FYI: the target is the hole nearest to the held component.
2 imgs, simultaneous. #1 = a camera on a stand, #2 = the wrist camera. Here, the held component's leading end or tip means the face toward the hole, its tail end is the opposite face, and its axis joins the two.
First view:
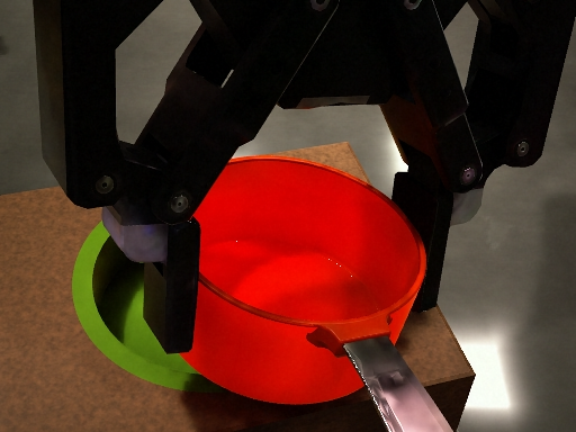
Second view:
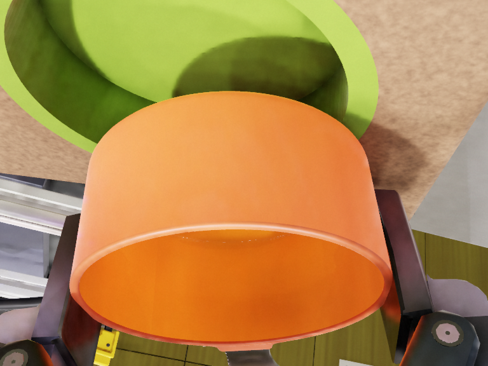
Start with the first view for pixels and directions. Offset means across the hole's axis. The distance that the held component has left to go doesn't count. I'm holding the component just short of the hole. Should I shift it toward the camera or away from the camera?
I should shift it away from the camera.
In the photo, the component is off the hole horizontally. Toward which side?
The right side
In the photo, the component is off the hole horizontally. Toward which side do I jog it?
The left side
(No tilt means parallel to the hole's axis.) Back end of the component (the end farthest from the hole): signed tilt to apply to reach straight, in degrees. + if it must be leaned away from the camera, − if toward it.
-7°
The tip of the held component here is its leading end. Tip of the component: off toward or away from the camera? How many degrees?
Toward, 7°
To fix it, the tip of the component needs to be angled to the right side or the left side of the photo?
It needs to be angled to the right side.
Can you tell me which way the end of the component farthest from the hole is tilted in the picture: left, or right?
Right
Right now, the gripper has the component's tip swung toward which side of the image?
Left
